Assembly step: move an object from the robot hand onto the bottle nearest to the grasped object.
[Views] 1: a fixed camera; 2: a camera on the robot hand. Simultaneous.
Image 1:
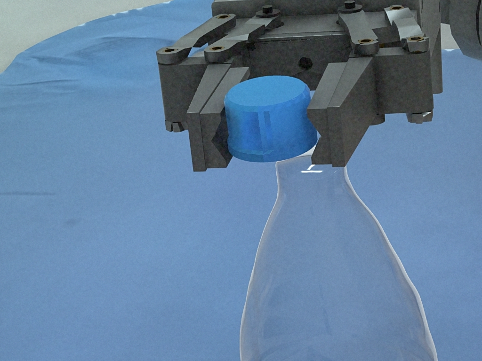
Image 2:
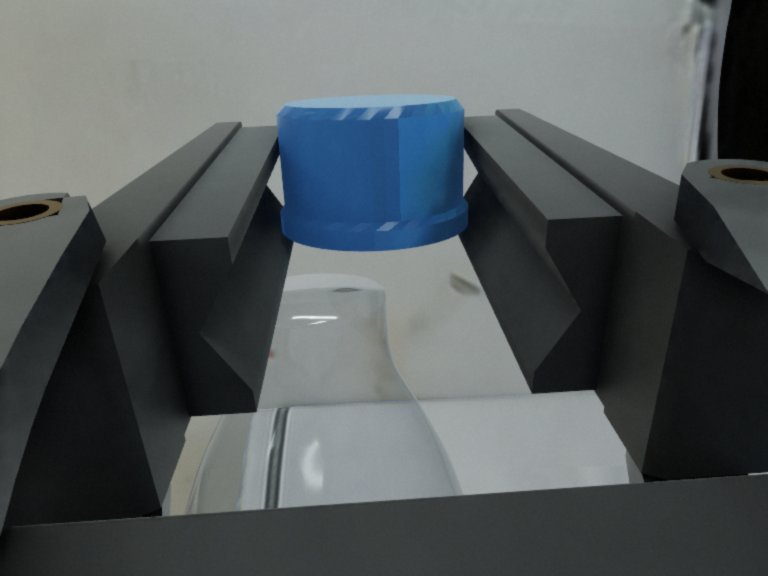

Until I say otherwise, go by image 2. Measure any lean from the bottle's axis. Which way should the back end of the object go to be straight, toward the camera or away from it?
Away from the camera, by 3°.
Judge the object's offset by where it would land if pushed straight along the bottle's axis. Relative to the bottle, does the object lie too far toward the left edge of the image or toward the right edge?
It lies too far toward the right edge.
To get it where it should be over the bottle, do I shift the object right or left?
left
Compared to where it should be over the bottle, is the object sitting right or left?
right
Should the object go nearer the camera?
Yes
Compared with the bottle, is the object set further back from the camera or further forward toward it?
Further back
